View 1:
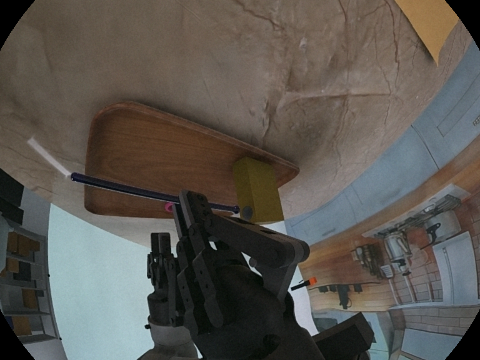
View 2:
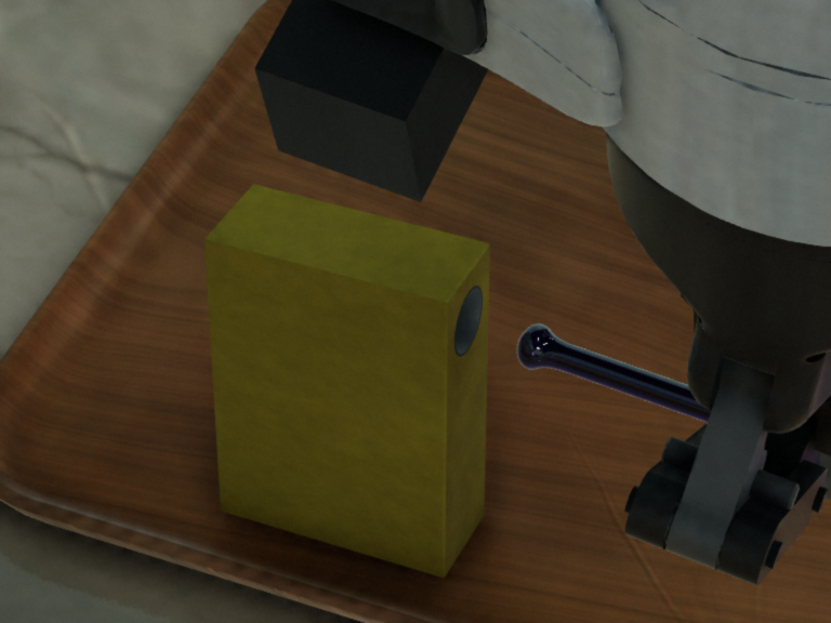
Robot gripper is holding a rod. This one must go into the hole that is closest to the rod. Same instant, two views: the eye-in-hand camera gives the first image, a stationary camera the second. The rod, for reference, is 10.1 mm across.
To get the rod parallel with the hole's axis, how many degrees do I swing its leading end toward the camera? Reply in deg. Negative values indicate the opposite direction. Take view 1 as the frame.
0.6
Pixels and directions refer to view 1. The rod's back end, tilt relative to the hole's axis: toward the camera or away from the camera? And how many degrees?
Toward, 0.6 deg
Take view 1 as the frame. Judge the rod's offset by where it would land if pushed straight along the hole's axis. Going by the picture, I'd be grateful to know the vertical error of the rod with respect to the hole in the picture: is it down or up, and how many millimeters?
Up, 3.1 mm
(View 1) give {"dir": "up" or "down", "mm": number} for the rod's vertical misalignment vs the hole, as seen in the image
{"dir": "up", "mm": 3.1}
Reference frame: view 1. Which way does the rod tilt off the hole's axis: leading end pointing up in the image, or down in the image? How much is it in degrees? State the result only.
Down, 4.6 deg
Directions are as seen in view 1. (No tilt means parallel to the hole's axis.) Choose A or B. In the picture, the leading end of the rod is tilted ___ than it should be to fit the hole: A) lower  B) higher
A
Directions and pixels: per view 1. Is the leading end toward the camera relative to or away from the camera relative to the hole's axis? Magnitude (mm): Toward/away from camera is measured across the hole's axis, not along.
Away, 3.4 mm
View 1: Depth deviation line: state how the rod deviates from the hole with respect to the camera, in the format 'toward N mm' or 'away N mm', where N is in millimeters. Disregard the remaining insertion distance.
away 3.4 mm
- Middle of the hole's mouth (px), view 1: (247, 213)
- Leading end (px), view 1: (238, 210)
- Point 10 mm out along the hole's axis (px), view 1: (241, 212)
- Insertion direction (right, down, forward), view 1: [0.69, 0.14, 0.71]
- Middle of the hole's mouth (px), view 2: (468, 321)
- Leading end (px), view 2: (519, 341)
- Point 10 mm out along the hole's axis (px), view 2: (511, 332)
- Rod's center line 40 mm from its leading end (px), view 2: (691, 401)
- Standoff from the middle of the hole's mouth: 11.0 mm
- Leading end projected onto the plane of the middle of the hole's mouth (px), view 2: (472, 328)
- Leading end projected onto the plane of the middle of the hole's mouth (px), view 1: (245, 210)
